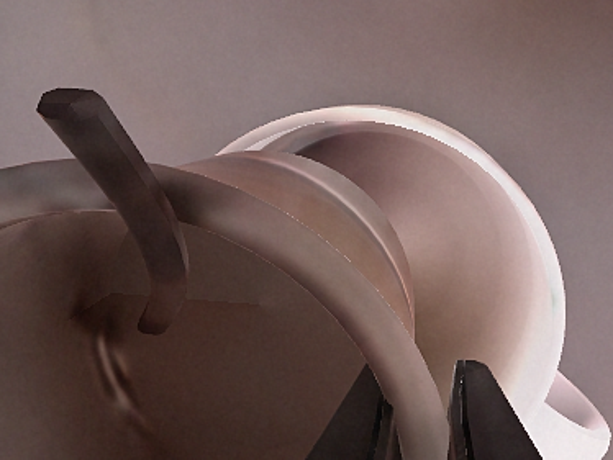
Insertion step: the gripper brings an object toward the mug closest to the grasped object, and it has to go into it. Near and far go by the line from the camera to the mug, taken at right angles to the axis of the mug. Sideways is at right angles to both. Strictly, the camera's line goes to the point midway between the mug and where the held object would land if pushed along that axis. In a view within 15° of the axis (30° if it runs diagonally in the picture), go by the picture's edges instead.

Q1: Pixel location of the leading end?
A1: [261, 301]
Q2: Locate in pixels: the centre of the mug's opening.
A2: [353, 318]
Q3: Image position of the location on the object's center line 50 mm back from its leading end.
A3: [192, 392]
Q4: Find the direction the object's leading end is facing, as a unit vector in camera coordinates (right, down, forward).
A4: [0.01, -0.08, 1.00]
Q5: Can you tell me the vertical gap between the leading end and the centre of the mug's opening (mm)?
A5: 5.5 mm
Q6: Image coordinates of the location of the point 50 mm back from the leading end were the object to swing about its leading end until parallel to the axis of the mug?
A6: [187, 414]
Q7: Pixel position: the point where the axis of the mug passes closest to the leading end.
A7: [350, 328]
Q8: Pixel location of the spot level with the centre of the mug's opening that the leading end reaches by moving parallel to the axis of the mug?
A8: [266, 293]
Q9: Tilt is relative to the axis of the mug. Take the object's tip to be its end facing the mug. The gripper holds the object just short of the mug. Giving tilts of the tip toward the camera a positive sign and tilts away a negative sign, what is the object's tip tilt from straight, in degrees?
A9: -4.5°
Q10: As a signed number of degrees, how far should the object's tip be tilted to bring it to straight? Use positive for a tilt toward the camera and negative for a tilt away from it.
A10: +4.5°
